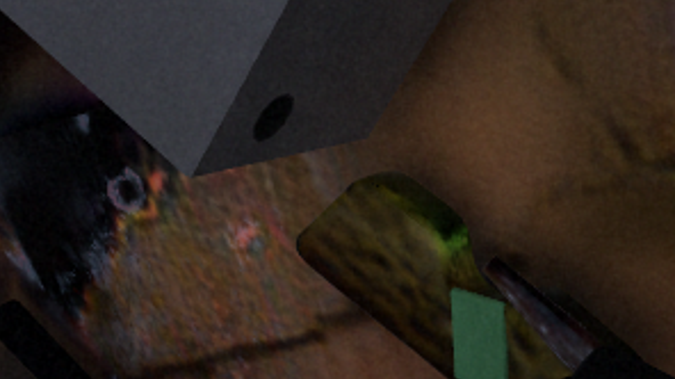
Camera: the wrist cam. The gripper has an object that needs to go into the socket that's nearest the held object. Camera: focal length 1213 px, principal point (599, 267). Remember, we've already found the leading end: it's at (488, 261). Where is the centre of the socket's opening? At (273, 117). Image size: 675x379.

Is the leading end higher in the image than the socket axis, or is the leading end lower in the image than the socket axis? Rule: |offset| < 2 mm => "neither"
Higher
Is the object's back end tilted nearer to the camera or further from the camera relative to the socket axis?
Further
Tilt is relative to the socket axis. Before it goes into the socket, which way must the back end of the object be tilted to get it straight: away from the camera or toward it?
The back end must be tilted 11° toward the camera.
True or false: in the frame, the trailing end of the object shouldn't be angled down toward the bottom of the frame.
True
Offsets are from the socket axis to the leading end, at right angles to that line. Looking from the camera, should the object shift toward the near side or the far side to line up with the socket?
Far side
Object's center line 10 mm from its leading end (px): (547, 319)
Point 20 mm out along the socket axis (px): (387, 217)
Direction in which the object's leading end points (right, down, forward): [-0.72, -0.69, -0.04]
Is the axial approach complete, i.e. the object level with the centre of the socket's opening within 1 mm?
No
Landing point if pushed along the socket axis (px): (287, 87)
